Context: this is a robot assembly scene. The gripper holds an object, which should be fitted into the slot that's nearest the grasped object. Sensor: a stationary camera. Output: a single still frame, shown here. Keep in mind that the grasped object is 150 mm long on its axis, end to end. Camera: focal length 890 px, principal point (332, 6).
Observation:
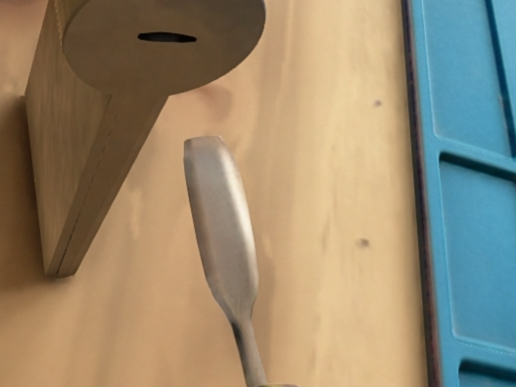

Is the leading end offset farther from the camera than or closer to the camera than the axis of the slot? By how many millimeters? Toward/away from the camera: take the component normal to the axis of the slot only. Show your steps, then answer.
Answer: Leading end at (203, 136), slot at (168, 37)
Gap along the axis ≈ 14.9 mm
Pushed straight in, it lands at (182, 54)
Its miss has a component of 19.7 px farther from the camera
Scale that way ≈ 4.19 px/mm
Offset = 19.7 / 4.19 = 4.7 mm
Answer: 4.7 mm farther

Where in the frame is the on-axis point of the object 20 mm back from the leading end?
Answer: (235, 268)

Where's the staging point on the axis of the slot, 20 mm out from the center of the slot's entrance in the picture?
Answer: (196, 152)

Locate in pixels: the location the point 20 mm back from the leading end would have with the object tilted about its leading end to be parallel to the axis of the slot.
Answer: (236, 268)

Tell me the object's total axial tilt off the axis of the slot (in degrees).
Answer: 0
